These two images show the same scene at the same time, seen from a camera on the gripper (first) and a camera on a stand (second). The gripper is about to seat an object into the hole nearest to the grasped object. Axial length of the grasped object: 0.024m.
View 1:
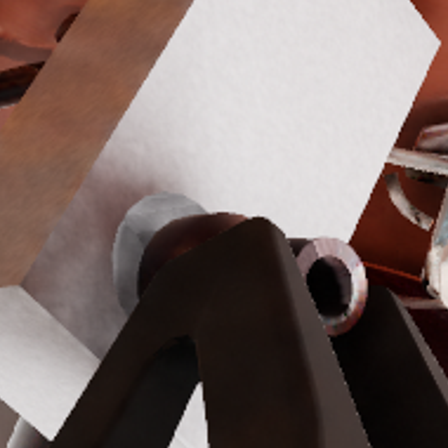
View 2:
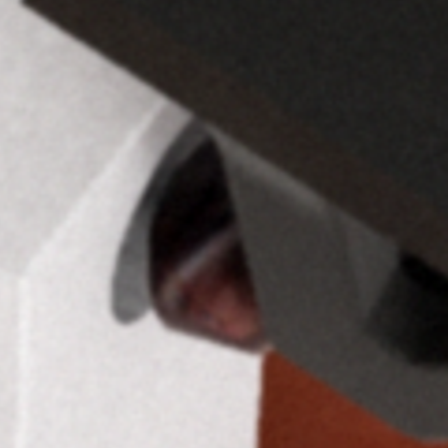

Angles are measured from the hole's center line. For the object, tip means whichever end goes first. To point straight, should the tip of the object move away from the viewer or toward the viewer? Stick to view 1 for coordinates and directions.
toward
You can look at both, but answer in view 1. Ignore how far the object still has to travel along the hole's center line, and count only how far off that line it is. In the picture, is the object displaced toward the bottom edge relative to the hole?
Yes
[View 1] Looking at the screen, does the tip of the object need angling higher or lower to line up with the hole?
Lower
